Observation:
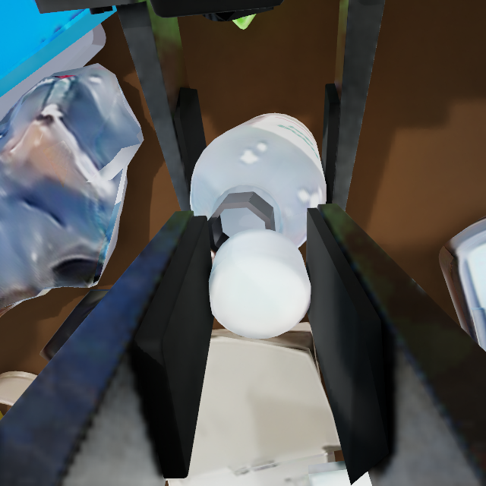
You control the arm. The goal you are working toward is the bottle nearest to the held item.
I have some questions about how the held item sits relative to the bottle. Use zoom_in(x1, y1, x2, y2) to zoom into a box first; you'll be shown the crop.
zoom_in(160, 150, 360, 350)
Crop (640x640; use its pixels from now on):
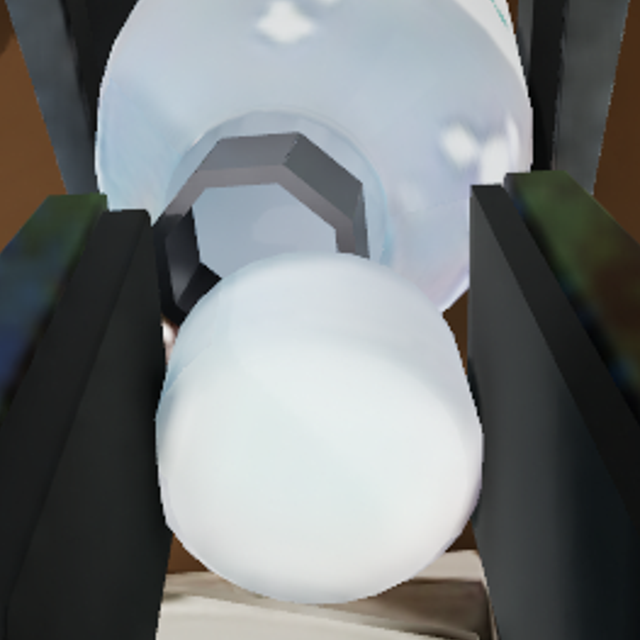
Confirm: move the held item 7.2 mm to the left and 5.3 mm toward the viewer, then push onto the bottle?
No. Tilt the held item's tail end 7 deg to the left and 3 deg away from the viewer, pivoting on its leading end. Then make that move, and guide it straight on.
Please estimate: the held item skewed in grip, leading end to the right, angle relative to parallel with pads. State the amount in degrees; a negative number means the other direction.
0
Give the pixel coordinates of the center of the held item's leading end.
(314, 388)
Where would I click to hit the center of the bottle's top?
(253, 269)
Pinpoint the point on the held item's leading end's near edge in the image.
(360, 256)
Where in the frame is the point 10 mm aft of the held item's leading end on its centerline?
(315, 458)
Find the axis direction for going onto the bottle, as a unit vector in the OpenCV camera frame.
[0.16, -0.40, 0.90]
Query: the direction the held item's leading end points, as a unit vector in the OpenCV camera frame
[0.03, -0.39, 0.92]
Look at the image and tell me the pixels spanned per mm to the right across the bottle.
13.0
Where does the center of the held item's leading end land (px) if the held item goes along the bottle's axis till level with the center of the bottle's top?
(322, 357)
